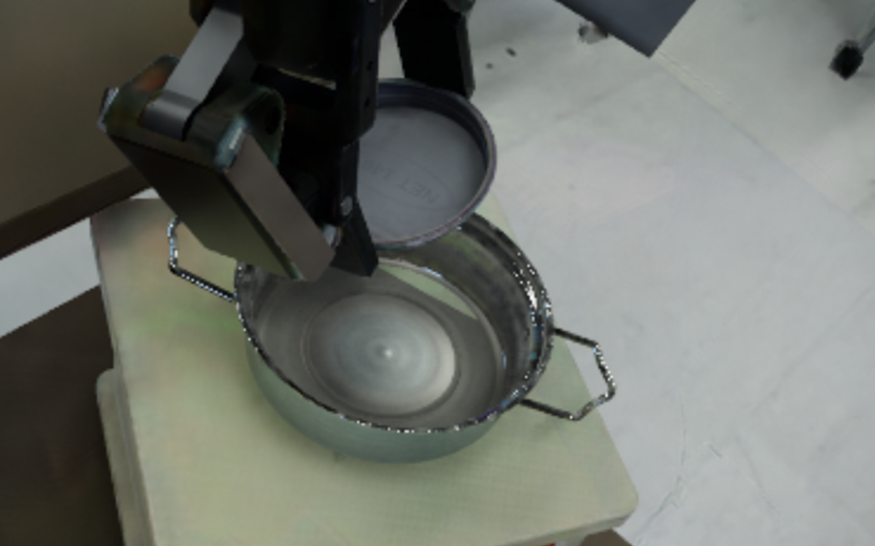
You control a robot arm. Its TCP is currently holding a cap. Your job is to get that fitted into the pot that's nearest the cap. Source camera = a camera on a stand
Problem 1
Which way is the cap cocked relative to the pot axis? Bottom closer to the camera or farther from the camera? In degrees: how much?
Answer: Farther, 12°

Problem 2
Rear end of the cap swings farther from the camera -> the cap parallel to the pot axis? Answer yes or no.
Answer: Yes

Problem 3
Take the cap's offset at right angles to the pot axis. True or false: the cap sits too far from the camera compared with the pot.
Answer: True

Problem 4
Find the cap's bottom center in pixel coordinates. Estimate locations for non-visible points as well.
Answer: (392, 175)

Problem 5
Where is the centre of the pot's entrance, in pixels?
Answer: (402, 296)

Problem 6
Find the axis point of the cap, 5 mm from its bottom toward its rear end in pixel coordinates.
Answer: (390, 165)

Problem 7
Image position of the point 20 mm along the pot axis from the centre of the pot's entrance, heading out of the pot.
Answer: (416, 253)

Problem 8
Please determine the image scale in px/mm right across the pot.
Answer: 3.3

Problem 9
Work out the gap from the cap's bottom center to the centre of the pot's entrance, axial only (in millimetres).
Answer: 19.0 mm

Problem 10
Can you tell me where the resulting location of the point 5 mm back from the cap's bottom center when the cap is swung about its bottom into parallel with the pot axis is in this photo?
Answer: (395, 164)
